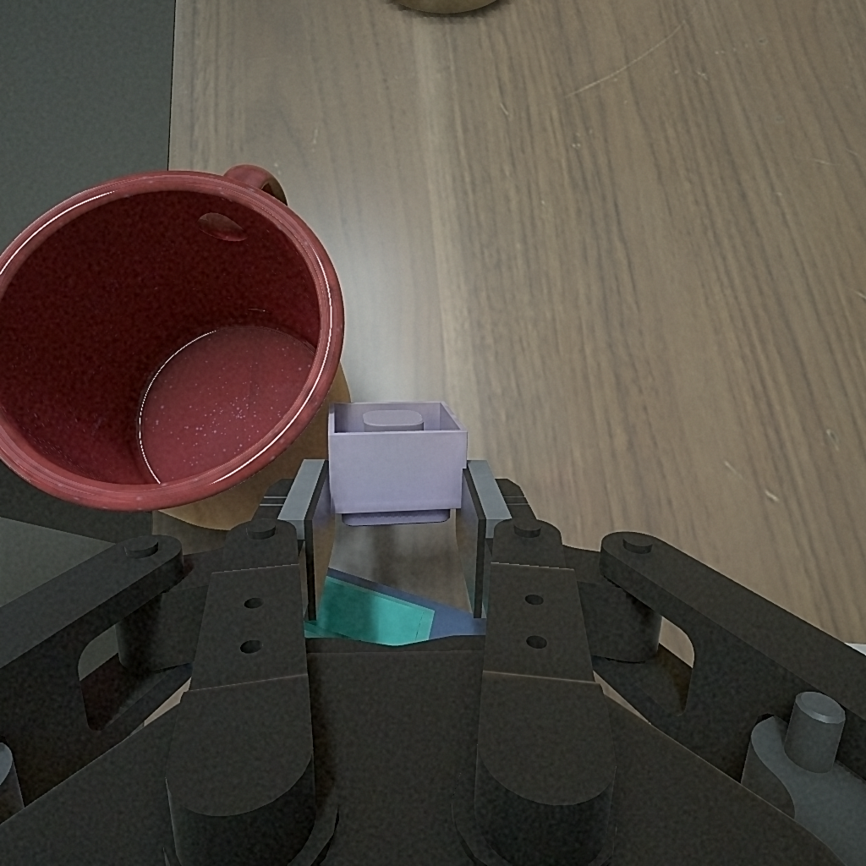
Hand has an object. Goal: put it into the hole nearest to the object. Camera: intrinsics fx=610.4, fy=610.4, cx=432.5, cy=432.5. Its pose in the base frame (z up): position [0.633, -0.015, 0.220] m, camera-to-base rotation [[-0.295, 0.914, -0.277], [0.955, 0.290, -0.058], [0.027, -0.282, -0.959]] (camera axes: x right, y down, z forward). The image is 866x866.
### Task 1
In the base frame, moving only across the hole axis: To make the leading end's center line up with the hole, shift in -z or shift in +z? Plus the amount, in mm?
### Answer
2 mm +z

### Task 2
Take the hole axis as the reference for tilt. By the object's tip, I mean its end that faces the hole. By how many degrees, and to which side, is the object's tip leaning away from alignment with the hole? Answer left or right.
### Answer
15 degrees, right

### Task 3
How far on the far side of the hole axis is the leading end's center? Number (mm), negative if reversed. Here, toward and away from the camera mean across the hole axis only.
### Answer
2

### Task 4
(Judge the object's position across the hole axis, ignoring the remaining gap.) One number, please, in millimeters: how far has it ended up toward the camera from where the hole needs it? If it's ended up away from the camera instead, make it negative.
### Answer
-2 mm

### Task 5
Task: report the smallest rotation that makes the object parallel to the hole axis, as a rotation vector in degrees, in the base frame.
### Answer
[-6, -10, -13]

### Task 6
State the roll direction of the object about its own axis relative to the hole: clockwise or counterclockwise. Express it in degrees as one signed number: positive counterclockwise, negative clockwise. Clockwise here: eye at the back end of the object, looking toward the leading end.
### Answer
16

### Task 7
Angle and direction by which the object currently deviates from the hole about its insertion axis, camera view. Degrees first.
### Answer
16° counterclockwise

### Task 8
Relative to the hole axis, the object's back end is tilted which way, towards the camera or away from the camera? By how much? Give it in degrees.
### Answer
9° towards

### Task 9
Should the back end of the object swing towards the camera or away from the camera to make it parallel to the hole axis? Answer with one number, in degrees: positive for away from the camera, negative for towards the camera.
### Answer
9

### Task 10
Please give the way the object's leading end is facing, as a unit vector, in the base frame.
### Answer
[0.81, 0.25, -0.53]

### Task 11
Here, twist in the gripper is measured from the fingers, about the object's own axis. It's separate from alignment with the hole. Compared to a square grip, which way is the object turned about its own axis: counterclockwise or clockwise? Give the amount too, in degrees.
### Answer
6° counterclockwise

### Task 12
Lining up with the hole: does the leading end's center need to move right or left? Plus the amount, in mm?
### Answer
1 mm left

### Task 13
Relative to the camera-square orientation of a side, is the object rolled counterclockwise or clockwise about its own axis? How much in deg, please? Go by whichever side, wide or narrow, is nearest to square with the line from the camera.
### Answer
5° counterclockwise

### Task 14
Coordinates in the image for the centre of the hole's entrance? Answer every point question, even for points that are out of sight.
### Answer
[358, 616]

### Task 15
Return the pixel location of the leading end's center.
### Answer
[392, 504]

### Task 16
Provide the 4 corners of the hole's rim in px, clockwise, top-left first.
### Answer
[316, 577], [423, 611], [409, 664], [279, 621]

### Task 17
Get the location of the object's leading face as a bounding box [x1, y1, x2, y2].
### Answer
[340, 484, 452, 527]

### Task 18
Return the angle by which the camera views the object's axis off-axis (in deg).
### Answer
68

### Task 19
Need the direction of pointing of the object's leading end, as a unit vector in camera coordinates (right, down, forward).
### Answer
[-0.02, 0.96, 0.27]

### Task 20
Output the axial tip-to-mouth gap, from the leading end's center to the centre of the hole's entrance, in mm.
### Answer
31

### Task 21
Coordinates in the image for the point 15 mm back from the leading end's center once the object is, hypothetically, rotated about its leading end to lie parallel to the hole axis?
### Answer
[408, 449]

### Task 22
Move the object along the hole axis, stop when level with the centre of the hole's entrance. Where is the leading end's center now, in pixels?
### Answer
[360, 613]
